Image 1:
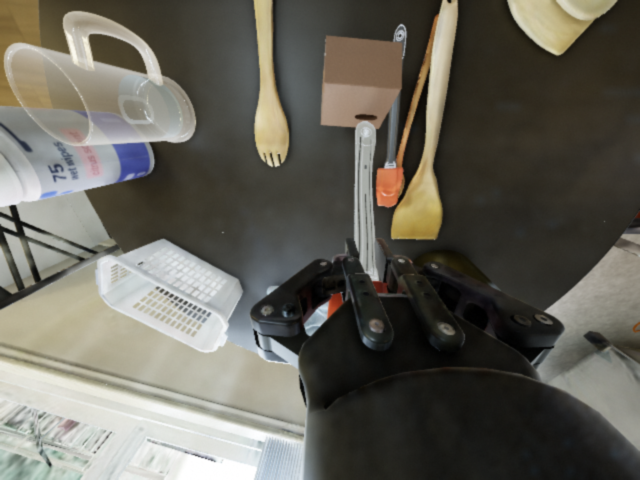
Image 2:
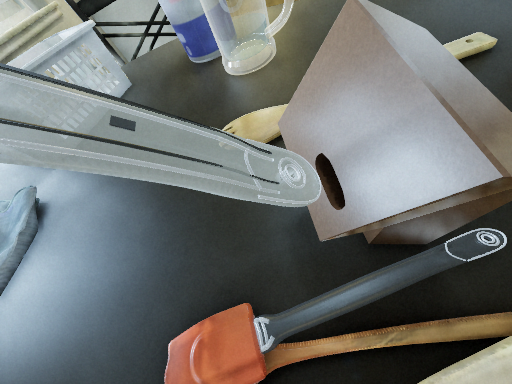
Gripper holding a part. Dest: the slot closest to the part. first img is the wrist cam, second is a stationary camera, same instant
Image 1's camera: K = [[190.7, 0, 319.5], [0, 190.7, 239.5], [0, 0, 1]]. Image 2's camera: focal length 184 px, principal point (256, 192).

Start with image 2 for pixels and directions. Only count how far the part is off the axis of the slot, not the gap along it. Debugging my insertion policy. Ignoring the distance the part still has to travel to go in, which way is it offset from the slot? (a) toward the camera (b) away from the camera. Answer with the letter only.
b
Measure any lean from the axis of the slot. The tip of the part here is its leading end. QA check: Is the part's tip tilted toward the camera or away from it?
The tip is tilted 11° away from the camera.
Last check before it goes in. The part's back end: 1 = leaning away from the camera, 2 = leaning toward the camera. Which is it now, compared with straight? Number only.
2
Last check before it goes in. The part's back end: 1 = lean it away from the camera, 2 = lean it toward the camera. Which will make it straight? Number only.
1
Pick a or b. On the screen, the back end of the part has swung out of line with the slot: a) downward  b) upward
b
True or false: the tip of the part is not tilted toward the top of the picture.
True
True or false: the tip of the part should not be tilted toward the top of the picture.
False
